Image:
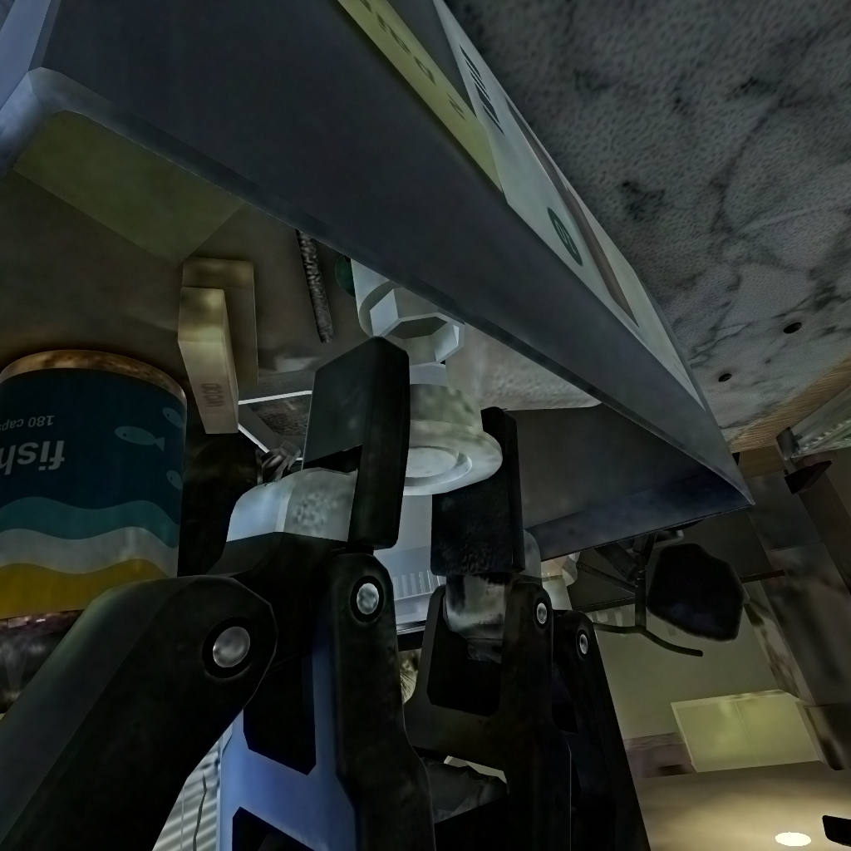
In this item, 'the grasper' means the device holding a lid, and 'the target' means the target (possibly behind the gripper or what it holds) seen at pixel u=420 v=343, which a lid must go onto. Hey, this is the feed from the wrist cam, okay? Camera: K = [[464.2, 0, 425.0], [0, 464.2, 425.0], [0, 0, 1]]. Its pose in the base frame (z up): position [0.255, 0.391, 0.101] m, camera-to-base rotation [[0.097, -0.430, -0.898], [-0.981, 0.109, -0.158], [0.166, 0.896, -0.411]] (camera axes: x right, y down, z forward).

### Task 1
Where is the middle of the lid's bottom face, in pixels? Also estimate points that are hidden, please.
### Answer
(416, 417)
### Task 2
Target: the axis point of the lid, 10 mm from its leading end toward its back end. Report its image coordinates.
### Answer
(418, 458)
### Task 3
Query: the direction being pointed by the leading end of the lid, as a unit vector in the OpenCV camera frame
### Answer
[-0.05, -0.89, 0.46]
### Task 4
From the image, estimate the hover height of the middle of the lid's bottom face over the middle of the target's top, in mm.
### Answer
19.8 mm
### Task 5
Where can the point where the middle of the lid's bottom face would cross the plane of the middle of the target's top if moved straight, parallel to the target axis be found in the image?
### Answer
(403, 344)
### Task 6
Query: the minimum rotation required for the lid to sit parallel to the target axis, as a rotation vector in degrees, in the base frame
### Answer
[7, -2, 0]
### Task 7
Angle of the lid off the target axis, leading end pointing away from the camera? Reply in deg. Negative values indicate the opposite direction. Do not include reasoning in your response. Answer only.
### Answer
3
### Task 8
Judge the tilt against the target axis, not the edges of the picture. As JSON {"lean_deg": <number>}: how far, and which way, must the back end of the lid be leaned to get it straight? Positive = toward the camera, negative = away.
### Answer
{"lean_deg": -3}
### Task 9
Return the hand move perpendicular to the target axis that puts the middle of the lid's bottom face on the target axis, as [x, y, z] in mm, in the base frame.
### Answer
[-0.2, -4.1, 0.0]
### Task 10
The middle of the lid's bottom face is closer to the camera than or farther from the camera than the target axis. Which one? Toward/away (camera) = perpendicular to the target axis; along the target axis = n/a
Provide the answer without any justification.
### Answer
Closer
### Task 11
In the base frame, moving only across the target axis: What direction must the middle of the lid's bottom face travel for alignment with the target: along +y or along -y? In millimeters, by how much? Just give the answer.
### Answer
-y, 4.1 mm
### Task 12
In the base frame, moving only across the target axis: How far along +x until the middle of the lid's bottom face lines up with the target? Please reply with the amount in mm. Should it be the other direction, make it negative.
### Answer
-0.2
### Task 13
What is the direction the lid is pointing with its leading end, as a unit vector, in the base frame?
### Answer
[-0.04, -0.12, -0.99]
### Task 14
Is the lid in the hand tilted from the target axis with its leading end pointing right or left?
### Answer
Right
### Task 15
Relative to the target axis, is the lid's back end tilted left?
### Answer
Yes
